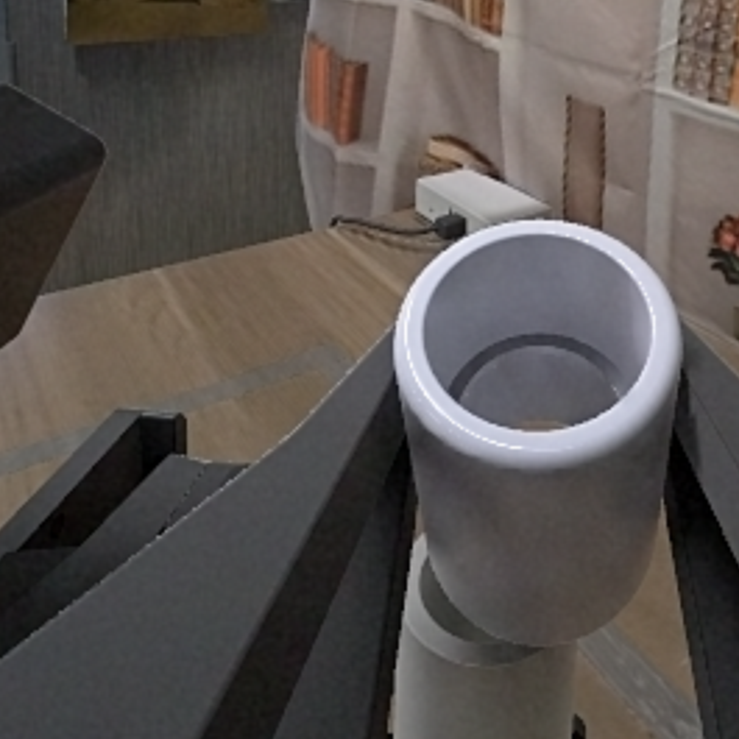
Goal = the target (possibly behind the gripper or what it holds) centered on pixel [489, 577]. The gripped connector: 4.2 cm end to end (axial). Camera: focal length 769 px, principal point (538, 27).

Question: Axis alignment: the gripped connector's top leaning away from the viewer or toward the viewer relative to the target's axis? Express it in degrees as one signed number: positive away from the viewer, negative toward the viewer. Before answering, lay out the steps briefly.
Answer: If it were straight, the gripped connector would be seen about 49° from end-on
It's seen about 26° from end-on
Its top leans 49 - 26 = 23° toward the viewer, so its leading end points away from the viewer
Answer: -23
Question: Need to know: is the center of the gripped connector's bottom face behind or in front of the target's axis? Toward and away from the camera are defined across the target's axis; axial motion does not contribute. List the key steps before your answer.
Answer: Leading end at (540, 509), target at (489, 577)
Gap along the axis ≈ 8.5 mm
Pushed straight on, it lands at (538, 561)
Its miss has a component of 17.4 px away from the viewer
Scale that way ≈ 5.86 px/mm
Offset = 17.4 / 5.86 = 3.0 mm
Answer: Behind
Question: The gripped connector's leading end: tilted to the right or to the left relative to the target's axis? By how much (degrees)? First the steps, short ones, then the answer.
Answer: Leading end at (540, 509)
30 mm back along its center line: (538, 384)
If it were straight, that would be at (550, 316)
The difference has a component of 10.7 px to the left
At about 7.62 px/mm, that's 10.7 / 7.62 = 1.4 mm
Its top leans asin(1.4 / 30) = 3° that way, so its leading end points to the right
Answer: Right, 3°
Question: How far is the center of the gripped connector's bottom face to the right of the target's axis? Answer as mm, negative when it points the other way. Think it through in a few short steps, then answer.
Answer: Leading end at (540, 509), target at (489, 577)
Gap along the axis ≈ 8.5 mm
Pushed straight on, it lands at (538, 561)
Its miss has a component of 47.8 px to the right
Scale that way ≈ 6.93 px/mm
Offset = 47.8 / 6.93 = 6.9 mm
Answer: 6.9
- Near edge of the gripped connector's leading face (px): (541, 649)
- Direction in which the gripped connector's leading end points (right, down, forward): [0.01, 0.85, 0.53]
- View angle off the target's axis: 46°
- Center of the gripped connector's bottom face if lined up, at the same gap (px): (491, 523)
